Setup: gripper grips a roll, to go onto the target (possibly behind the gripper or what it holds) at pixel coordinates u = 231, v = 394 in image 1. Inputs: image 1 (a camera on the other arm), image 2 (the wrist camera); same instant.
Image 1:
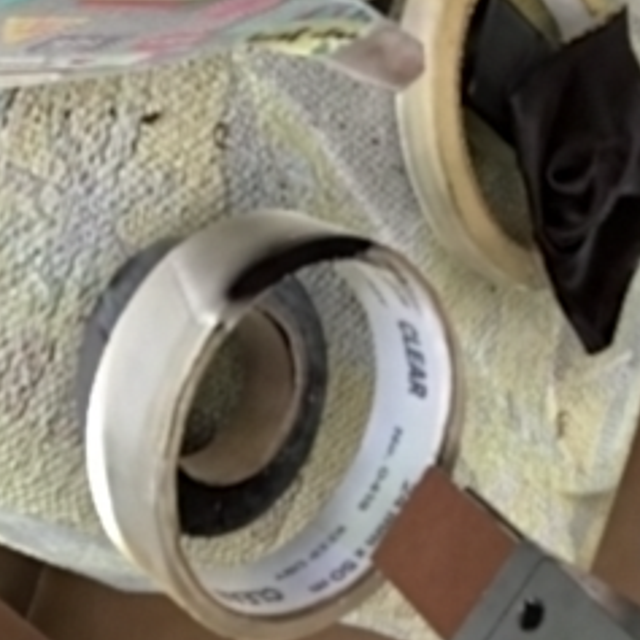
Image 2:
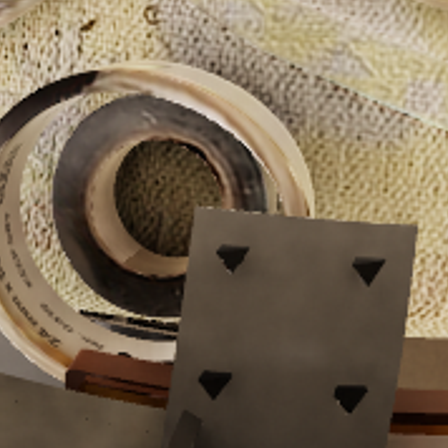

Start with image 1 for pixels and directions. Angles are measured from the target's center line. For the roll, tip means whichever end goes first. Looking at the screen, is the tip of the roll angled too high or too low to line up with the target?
Too high

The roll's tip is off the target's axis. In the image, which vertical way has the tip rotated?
Up

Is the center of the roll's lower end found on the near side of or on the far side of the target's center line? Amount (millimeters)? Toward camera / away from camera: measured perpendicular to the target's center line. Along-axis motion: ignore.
Far side, 1 mm
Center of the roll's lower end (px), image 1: (253, 405)
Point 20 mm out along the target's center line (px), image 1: (284, 412)
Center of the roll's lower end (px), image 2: (151, 215)
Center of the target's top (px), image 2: (155, 207)
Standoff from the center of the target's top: 8 mm
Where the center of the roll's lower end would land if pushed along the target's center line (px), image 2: (157, 210)
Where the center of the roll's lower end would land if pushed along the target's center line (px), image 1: (232, 398)
